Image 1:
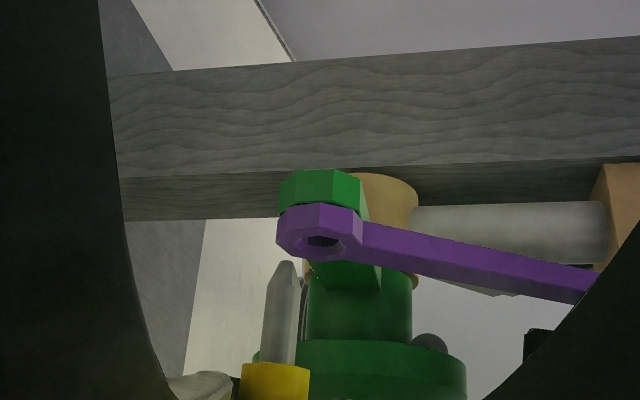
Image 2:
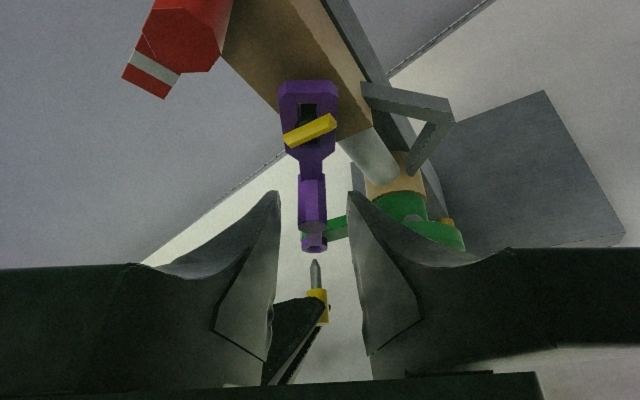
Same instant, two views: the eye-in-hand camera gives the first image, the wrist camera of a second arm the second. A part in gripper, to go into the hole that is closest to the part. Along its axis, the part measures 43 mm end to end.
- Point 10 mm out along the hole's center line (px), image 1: (317, 290)

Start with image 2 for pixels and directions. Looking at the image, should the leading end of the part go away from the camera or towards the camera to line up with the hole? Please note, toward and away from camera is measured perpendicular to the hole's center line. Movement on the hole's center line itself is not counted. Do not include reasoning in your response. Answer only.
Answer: Towards
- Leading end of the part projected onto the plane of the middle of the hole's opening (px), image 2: (314, 252)
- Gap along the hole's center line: 5 mm
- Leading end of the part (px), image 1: (286, 261)
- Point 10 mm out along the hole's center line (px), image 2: (314, 262)
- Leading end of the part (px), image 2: (314, 259)
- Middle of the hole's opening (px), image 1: (319, 245)
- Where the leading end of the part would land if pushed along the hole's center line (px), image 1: (288, 239)
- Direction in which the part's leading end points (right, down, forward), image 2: [-0.07, -0.86, 0.51]
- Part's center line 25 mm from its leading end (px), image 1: (274, 384)
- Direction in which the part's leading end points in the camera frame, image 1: [0.08, -0.91, 0.42]
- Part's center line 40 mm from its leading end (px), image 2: (318, 319)

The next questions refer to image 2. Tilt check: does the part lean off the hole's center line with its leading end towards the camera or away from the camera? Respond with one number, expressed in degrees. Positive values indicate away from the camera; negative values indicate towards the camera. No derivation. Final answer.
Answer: -0.3
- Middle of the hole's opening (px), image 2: (314, 248)

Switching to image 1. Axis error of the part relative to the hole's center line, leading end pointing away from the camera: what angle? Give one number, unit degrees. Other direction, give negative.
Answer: -1.5
